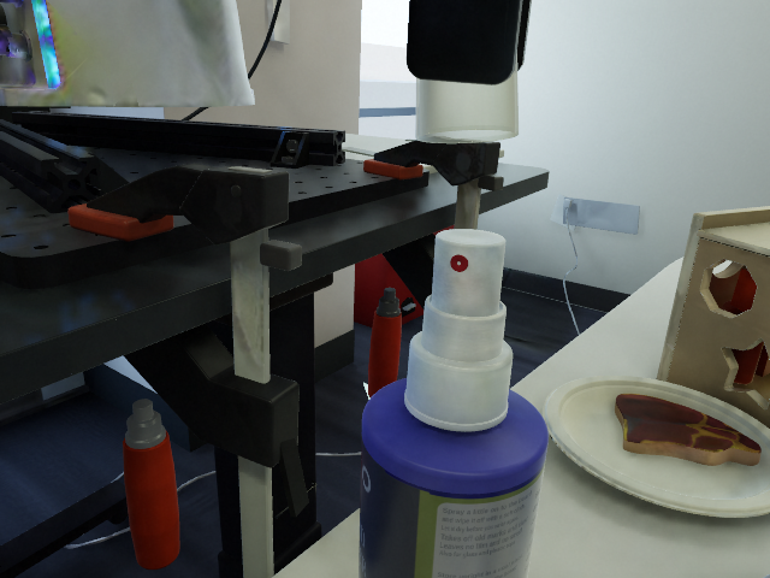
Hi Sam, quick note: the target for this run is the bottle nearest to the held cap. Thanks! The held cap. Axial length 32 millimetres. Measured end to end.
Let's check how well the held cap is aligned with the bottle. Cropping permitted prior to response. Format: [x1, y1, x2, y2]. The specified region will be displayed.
[320, 80, 560, 320]
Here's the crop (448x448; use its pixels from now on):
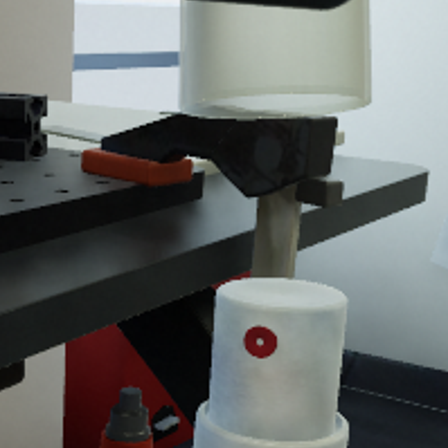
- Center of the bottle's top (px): [282, 291]
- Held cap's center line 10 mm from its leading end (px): [273, 23]
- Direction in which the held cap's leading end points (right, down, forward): [0.06, 0.93, 0.37]
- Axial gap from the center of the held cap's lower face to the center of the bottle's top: 23.4 mm
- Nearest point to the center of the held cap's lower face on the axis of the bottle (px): [298, 109]
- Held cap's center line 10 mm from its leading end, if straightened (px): [281, 23]
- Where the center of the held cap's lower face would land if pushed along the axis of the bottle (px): [259, 282]
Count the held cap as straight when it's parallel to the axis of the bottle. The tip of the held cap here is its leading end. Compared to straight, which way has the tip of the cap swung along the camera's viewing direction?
Away from the camera
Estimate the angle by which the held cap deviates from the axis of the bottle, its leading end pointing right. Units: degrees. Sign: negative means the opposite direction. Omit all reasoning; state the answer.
5
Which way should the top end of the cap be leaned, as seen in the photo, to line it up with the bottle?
Right
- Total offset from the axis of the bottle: 5.1 mm
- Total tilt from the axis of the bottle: 6 degrees
